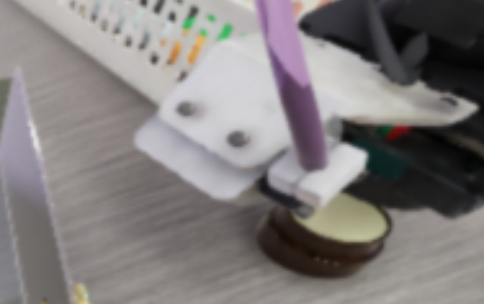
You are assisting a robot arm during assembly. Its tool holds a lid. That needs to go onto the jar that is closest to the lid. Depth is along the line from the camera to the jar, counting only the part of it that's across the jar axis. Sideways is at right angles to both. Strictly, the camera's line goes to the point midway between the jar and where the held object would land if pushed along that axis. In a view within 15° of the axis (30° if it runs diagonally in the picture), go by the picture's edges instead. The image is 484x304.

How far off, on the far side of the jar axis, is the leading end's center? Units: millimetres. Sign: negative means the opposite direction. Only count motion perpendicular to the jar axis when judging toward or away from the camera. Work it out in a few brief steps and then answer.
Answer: Leading end at [380, 177], jar at [337, 213]
Gap along the axis ≈ 22.1 mm
Pushed straight on, it lands at [353, 205]
Its miss has a component of 14.4 px further from the camera
Scale that way ≈ 1.44 px/mm
Offset = 14.4 / 1.44 = 10.0 mm
Answer: +10.0

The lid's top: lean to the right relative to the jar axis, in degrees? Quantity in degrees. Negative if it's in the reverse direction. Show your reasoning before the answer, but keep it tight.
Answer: Leading end at [380, 177]
10 mm back along its center line: [394, 163]
If it were straight, that would be at [392, 163]
The difference has a component of 1.3 px to the right
At about 2.96 px/mm, that's 1.3 / 2.96 = 0.4 mm
Its top leans asin(0.4 / 10) = 2° that way, so its leading end points to the left
Answer: +2
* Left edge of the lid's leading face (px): [323, 155]
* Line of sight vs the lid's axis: 55 degrees
